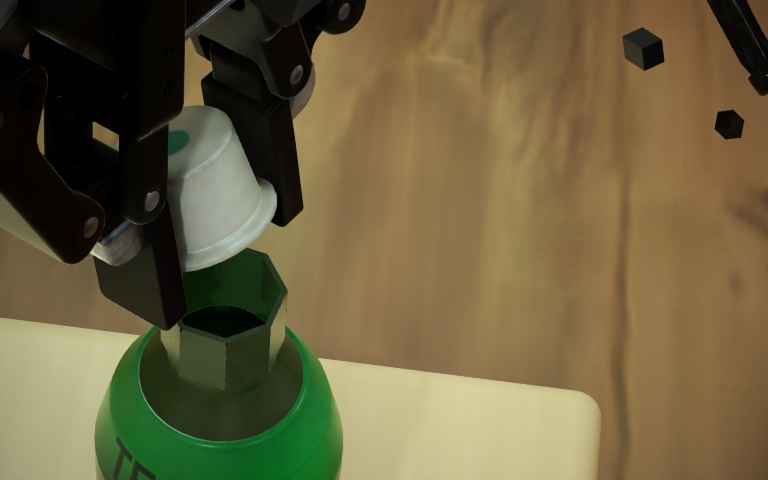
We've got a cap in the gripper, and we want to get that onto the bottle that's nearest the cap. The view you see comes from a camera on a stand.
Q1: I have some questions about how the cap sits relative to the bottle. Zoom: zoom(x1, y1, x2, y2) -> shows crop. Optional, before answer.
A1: zoom(60, 100, 370, 410)
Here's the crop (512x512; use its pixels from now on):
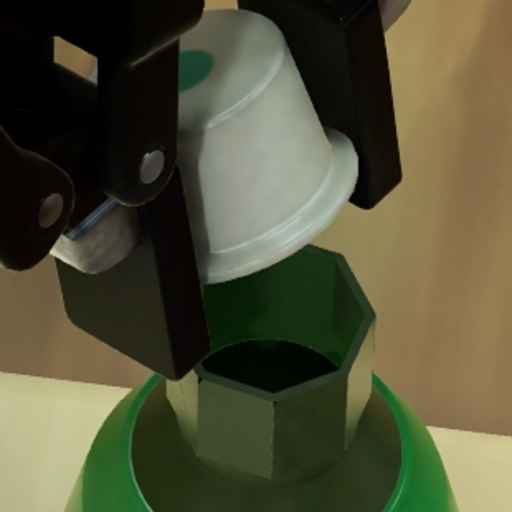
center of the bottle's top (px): [271, 315]
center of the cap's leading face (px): [238, 204]
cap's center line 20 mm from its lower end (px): [187, 92]
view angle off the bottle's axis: 35.1°
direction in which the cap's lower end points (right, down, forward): [0.31, 0.76, 0.57]
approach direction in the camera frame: [-0.06, 0.59, 0.80]
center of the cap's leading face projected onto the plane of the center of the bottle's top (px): [237, 256]
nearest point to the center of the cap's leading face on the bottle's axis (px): [272, 264]
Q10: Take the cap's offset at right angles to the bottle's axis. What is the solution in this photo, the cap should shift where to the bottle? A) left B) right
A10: B
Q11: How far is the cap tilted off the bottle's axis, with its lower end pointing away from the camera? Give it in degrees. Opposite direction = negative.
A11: -18.0
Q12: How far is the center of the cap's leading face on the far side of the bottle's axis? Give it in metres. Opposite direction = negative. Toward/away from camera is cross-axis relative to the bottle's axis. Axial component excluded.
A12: 0.0101
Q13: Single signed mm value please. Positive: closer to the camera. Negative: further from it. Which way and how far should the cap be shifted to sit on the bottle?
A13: 10.1
